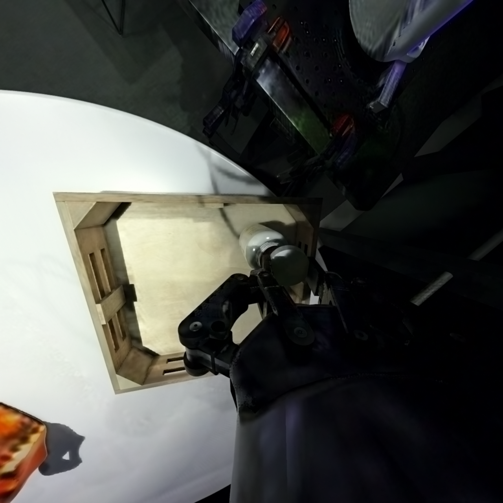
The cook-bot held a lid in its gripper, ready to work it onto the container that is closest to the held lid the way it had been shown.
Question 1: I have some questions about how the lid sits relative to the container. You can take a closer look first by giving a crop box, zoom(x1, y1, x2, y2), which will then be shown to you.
zoom(230, 200, 330, 300)
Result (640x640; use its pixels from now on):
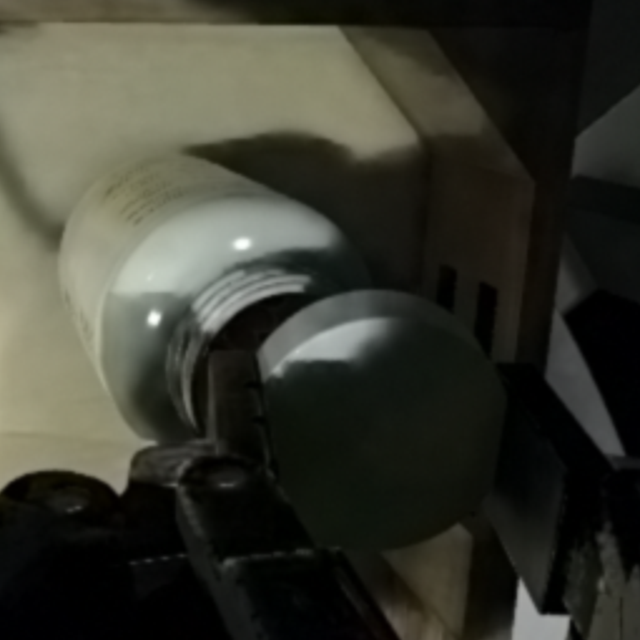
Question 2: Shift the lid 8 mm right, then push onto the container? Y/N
No. That move goes the wrong way. Swing the lid's back end 13° right and 5° up in the image, pivoting on its leading end. Move the lid 8 mm left. Then guide it straight on.
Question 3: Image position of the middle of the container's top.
[286, 381]
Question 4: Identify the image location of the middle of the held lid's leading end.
[365, 407]
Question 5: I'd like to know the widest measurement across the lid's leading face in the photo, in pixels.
255 px
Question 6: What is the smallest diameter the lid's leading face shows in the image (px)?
223 px
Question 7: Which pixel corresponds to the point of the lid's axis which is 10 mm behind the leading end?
[376, 437]
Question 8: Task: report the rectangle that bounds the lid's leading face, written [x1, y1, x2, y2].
[239, 288, 492, 515]
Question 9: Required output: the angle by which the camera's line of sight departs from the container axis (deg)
28°
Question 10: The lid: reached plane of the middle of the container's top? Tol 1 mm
no
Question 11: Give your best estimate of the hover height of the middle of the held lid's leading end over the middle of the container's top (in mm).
15 mm
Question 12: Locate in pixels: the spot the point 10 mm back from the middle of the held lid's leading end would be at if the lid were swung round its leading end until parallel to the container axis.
[392, 430]
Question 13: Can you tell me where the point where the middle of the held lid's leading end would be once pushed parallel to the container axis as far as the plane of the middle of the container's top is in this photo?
[330, 377]
